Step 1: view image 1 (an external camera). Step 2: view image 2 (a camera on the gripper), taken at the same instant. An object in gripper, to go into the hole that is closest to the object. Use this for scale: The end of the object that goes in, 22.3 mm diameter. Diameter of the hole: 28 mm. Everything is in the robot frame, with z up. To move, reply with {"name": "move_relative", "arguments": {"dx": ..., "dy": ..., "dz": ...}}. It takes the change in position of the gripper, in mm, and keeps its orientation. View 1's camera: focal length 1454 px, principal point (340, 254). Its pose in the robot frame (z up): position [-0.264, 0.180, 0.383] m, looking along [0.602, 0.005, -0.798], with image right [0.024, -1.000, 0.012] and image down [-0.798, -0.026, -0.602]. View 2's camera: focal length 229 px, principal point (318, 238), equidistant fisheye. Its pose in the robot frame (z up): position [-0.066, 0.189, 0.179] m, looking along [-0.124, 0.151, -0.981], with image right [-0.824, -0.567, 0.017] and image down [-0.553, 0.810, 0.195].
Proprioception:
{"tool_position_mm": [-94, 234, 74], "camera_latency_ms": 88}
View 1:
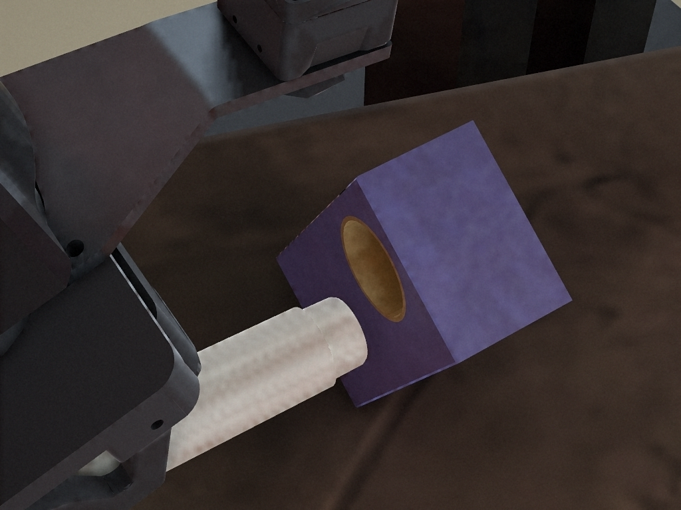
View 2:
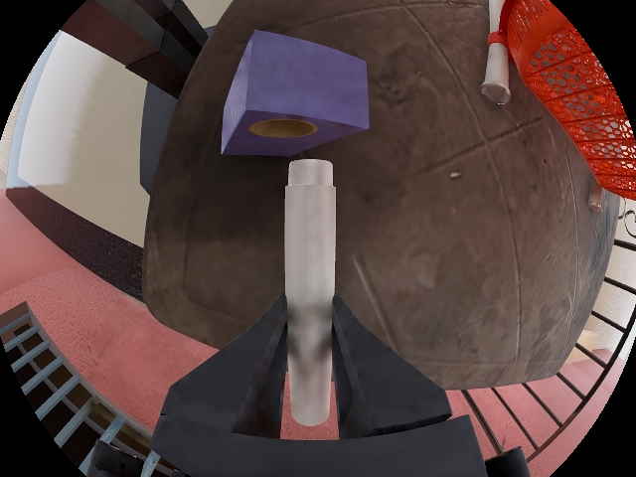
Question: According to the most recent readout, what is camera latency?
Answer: 88 ms
